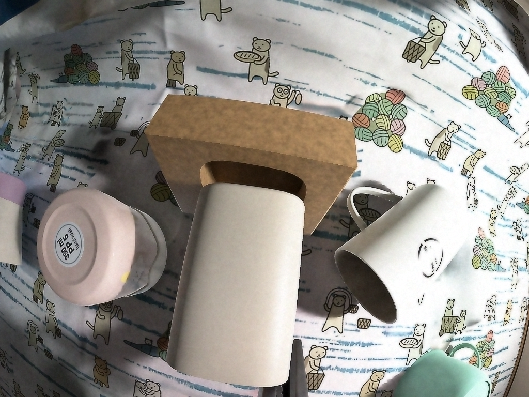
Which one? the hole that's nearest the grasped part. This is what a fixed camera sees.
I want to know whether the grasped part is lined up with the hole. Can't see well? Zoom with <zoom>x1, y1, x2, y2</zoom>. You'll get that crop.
<zoom>50, 87, 360, 397</zoom>
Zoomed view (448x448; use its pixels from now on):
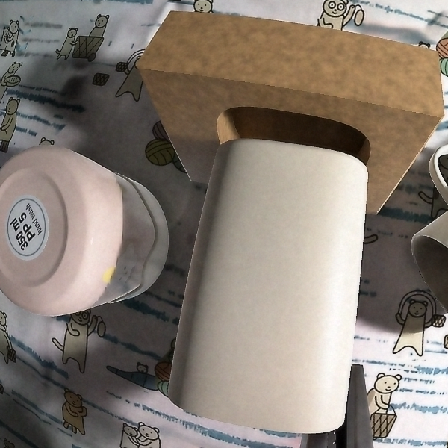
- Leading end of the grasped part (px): (292, 170)
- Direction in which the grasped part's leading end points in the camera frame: [0.13, -0.92, 0.37]
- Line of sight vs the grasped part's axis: 70.4 degrees
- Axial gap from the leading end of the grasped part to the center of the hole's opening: 5.1 mm
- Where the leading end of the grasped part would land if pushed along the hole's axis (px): (294, 161)

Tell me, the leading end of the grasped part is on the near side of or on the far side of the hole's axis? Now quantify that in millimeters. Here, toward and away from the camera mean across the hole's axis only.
Far side, 3.5 mm

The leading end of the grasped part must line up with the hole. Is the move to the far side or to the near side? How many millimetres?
Near side, 3.5 mm

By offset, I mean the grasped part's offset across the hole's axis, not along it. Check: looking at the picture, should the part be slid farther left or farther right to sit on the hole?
Farther left

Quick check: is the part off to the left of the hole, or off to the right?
It's off to the right.

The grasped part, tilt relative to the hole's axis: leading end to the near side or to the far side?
Near side

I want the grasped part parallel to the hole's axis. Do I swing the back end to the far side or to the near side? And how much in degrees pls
Near side, 7.1 degrees

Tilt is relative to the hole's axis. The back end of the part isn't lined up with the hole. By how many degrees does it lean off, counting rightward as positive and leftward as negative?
+2.6°

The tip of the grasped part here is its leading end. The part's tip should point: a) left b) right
b
